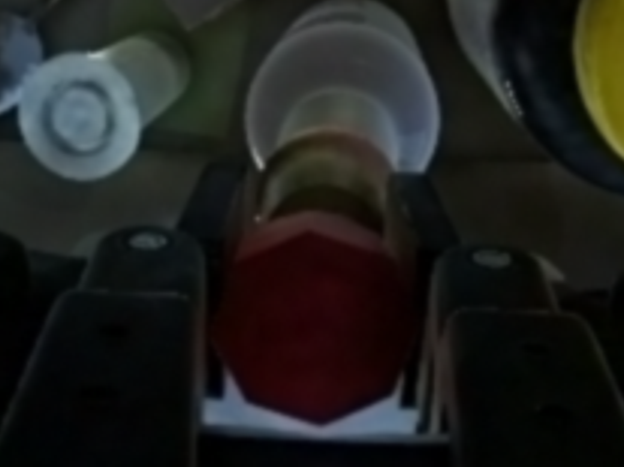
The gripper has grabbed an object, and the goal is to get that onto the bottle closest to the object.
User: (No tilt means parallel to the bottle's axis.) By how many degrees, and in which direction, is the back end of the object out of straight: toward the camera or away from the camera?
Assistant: 9°, toward the camera
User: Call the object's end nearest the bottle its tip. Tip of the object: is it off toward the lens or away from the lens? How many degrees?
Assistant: Away from the lens, 9°
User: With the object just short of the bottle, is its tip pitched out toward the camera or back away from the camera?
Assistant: Back away from the camera
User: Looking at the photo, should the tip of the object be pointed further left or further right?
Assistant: It should be pointed further right.
